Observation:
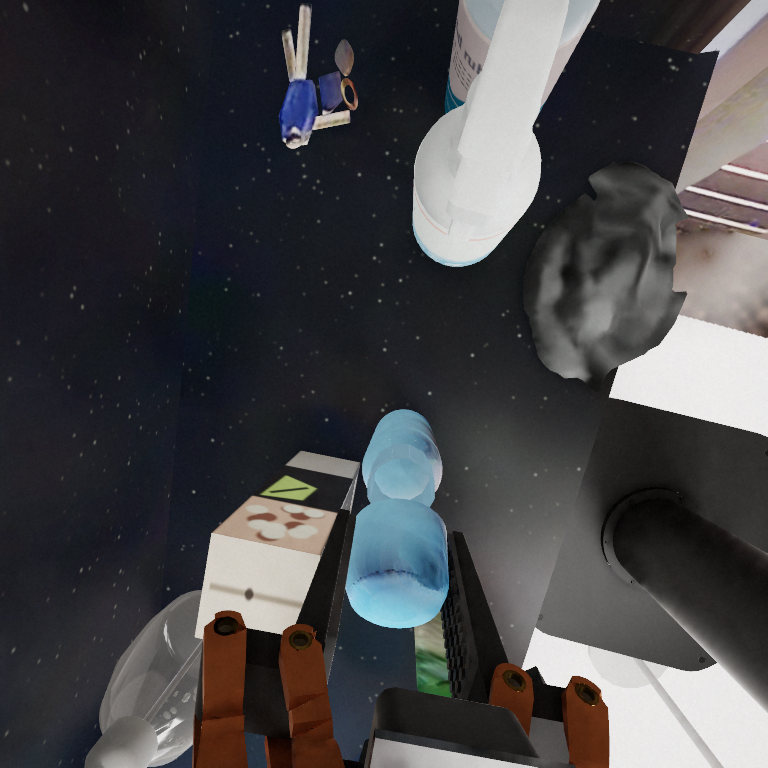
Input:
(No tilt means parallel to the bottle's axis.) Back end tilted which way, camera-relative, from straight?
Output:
Away from the camera.
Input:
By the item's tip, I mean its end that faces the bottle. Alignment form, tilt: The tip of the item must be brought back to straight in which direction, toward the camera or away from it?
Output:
The tip must be brought back 25.9° away from the camera.
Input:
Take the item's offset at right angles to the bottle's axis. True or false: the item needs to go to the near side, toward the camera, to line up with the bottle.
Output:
True
